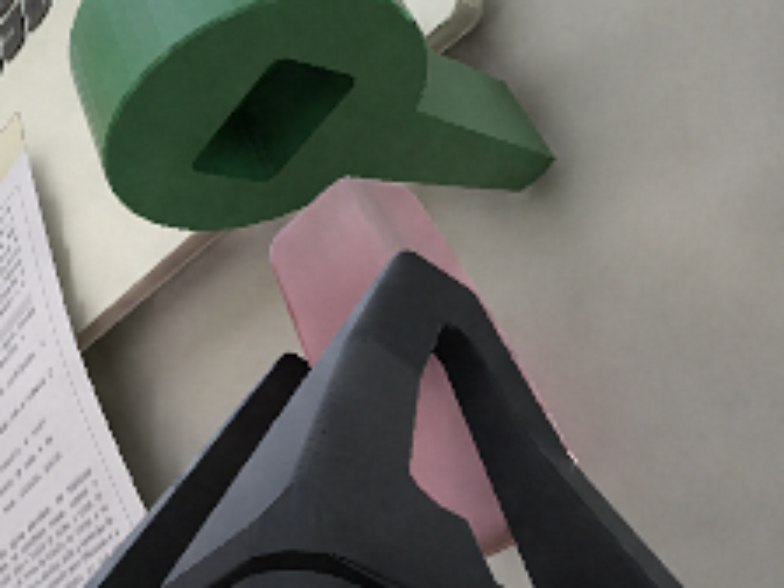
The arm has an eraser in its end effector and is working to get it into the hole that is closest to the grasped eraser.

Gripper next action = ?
Tilt the eraser's tail end 5° toward the camera, pivoting on its leading end. Twist it 3° counterclockwise, as seen from its tail end. Shift the eraser 2 mm left and 6 mm toward the camera. Then push it straight in.
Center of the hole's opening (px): (273, 124)
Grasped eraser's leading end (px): (331, 210)
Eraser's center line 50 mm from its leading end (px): (476, 482)
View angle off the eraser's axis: 64°
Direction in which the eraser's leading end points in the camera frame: [-0.46, -0.78, 0.42]
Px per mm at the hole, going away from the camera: 3.5
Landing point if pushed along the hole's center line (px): (294, 135)
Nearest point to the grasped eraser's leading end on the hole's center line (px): (310, 200)
